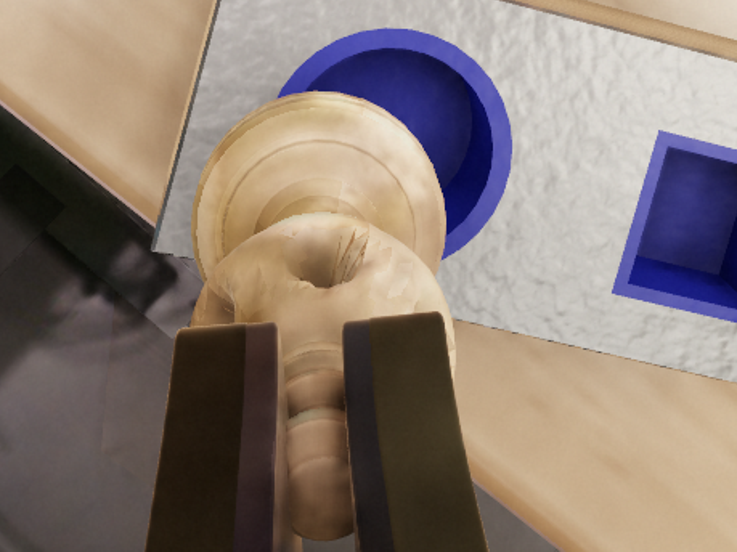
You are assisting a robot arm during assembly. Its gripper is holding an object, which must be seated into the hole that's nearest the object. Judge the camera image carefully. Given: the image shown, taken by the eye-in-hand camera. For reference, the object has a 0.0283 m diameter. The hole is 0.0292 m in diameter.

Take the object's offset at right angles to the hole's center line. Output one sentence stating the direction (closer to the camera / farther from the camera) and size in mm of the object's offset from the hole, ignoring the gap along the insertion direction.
The object is 3.9 mm closer to the camera.
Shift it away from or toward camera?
Away
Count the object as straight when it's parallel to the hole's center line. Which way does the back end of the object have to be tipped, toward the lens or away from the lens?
Away from the lens
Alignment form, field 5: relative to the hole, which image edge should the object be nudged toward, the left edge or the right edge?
Right edge
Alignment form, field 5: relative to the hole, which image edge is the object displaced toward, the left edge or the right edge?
Left edge
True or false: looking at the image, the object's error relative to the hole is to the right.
False
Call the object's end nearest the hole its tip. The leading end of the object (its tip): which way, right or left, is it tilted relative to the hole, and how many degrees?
Right, 2°
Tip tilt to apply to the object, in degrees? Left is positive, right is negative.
+2°
